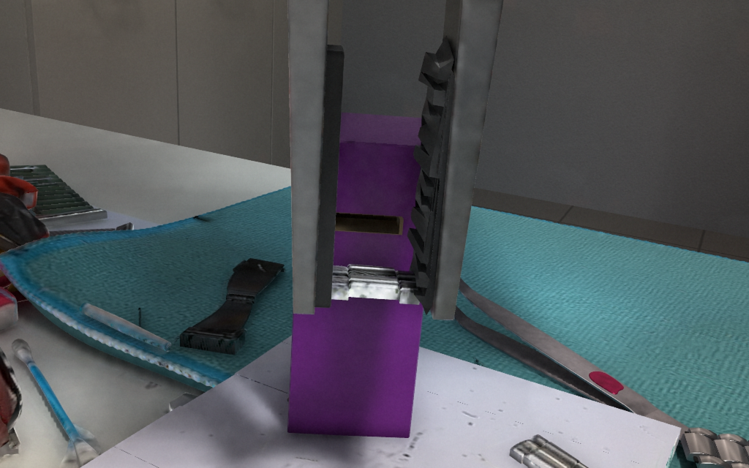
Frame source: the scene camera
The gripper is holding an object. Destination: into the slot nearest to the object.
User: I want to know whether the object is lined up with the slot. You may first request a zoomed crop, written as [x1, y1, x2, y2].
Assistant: [290, 180, 460, 350]
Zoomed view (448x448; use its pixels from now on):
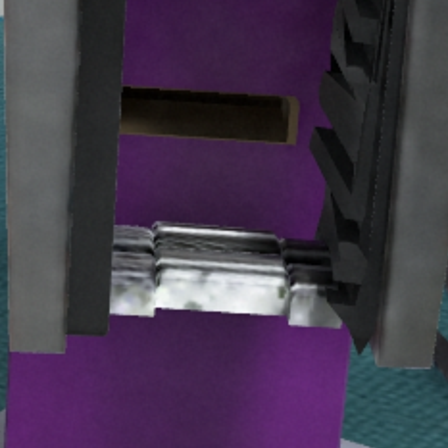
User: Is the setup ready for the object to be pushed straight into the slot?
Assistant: Not yet. Swing the object's rear end 6° away from the camera, pivoting on its leading end. Shift the object 1.8 mm left and 2.1 mm toward the camera. Then slide it straight in.
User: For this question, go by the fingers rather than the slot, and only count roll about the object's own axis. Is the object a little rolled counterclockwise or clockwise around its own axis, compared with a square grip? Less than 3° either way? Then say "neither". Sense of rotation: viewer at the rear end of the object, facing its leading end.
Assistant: neither
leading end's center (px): [212, 238]
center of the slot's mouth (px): [184, 113]
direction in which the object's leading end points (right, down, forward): [-0.05, -0.25, 0.97]
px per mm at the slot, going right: 11.2
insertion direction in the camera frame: [-0.03, -0.34, 0.94]
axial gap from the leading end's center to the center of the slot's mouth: 24.0 mm
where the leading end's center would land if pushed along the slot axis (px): [206, 134]
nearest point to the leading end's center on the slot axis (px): [187, 214]
